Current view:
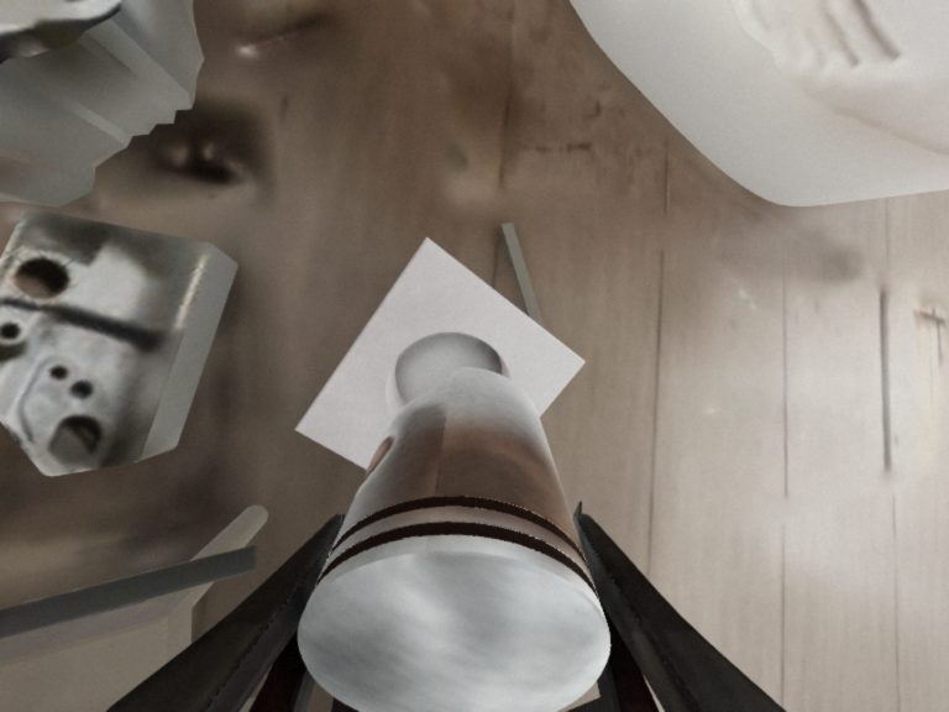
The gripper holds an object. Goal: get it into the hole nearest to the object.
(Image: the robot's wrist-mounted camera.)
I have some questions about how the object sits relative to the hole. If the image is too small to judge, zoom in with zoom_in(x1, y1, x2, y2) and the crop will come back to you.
zoom_in(90, 142, 660, 712)
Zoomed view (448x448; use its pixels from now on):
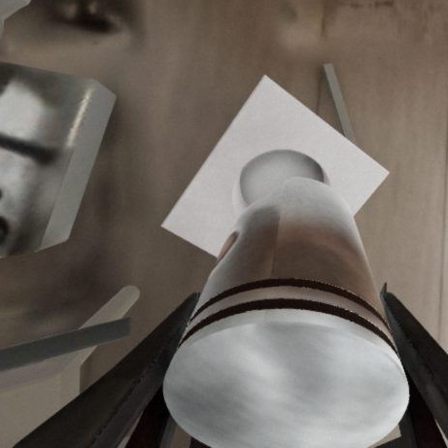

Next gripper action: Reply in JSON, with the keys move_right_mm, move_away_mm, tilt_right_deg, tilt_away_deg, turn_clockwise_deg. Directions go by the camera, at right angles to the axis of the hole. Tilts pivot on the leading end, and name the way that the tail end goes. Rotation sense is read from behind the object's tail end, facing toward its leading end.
{"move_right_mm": -5.9, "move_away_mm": -4.5, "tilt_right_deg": 6, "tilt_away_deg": -8, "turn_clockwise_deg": 0}
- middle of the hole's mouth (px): (282, 198)
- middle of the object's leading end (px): (295, 230)
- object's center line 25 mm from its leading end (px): (293, 264)
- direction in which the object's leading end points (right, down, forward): [0.01, -0.38, 0.92]
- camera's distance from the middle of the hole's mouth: 17.0 cm
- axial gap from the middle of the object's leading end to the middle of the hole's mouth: 37 mm
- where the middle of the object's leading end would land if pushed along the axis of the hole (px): (291, 203)
